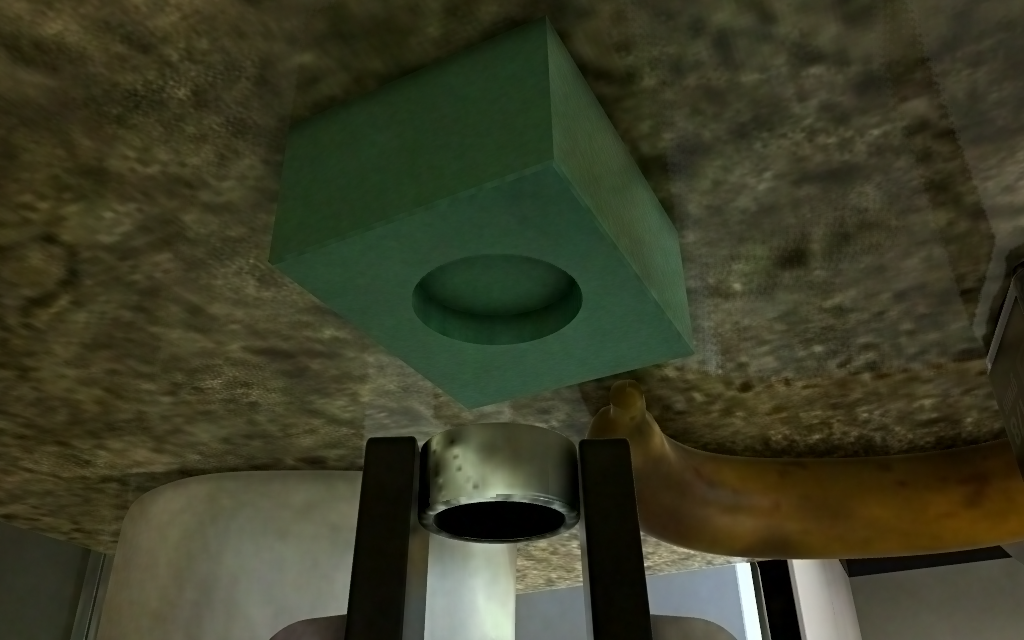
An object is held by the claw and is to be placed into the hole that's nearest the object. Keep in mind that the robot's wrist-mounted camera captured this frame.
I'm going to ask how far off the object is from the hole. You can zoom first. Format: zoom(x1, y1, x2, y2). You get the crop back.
zoom(310, 140, 770, 600)
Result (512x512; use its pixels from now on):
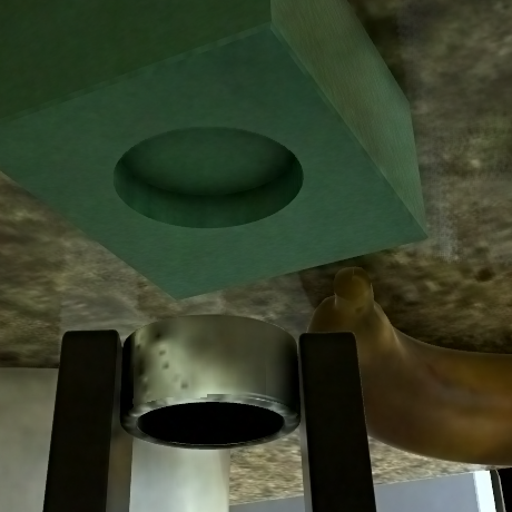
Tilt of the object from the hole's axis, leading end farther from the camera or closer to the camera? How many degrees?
1° closer
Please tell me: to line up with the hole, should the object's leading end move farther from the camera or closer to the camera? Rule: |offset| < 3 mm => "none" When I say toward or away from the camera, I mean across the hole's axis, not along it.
farther
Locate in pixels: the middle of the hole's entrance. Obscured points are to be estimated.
(208, 181)
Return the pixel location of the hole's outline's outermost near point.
(207, 126)
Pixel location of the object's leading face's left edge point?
(122, 348)
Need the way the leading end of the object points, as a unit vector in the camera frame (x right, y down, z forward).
[-0.01, -0.87, 0.50]
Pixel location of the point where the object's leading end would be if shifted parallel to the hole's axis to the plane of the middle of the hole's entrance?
(208, 166)
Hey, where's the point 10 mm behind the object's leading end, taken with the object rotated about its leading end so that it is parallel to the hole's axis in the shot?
(210, 418)
